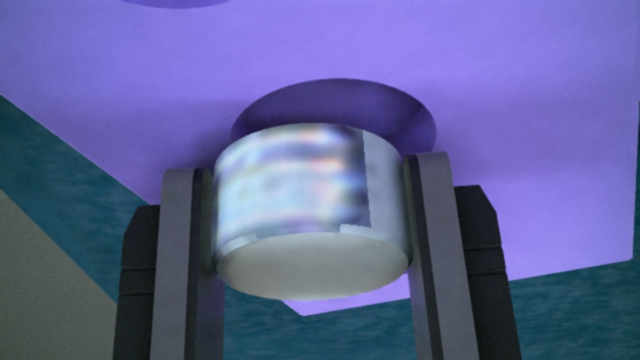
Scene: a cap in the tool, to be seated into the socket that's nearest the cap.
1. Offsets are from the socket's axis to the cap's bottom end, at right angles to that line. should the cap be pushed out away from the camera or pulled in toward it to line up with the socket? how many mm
pulled in toward the camera, 4 mm
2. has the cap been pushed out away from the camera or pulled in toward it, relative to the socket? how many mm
pushed out away from the camera, 4 mm
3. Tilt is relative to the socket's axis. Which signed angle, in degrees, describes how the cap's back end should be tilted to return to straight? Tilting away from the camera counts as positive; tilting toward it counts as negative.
-2.4°
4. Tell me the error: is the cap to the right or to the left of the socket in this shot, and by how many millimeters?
To the left, 5 millimeters
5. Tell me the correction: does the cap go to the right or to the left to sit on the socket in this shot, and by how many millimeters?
To the right, 5 millimeters
